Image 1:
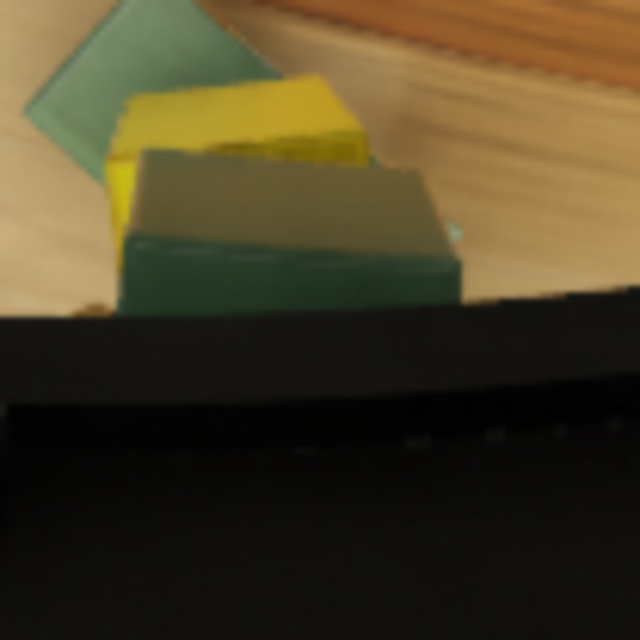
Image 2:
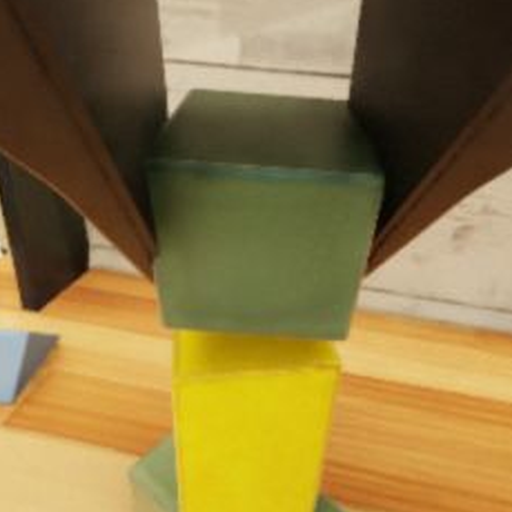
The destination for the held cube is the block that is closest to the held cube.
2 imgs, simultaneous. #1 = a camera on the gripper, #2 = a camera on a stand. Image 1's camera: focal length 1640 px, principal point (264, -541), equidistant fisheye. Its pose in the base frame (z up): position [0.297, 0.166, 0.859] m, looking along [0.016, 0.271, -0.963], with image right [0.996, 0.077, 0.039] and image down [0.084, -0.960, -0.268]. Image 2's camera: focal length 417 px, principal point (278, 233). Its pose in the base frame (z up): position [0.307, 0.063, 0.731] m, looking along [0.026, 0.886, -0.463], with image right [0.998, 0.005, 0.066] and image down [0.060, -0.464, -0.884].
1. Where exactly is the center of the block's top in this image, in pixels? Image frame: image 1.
(250, 270)
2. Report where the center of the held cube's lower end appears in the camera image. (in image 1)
(269, 288)
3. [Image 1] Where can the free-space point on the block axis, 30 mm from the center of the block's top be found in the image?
(260, 340)
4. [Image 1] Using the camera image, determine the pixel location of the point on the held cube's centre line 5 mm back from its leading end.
(270, 305)
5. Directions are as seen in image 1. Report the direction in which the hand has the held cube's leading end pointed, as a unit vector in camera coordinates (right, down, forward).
[-0.03, 0.14, 0.99]
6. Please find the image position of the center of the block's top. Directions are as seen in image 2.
(250, 315)
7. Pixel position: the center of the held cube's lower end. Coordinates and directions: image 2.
(260, 276)
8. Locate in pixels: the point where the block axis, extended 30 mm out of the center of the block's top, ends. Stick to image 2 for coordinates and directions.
(256, 165)
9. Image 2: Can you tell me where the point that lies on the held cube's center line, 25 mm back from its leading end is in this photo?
(267, 149)
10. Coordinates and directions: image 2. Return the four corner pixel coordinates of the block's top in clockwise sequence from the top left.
(175, 277), (304, 271), (344, 363), (170, 379)
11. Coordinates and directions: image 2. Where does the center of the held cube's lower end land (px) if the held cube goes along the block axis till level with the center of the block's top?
(258, 315)
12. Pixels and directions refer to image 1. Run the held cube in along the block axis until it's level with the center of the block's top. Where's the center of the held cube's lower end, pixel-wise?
(265, 270)
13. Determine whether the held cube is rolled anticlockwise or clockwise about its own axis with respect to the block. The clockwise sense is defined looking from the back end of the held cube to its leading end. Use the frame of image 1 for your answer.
clockwise
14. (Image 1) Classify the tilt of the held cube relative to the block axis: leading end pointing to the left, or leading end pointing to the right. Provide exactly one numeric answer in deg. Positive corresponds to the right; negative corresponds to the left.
0.6
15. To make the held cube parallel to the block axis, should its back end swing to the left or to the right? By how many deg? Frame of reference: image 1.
right, 0.6 deg
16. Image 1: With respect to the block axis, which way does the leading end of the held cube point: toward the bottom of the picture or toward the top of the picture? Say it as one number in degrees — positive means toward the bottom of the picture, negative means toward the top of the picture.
-7.7
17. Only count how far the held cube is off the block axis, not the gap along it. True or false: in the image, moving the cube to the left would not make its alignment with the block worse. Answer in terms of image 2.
True
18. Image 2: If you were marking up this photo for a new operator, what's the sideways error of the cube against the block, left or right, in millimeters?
Right, 1.7 mm
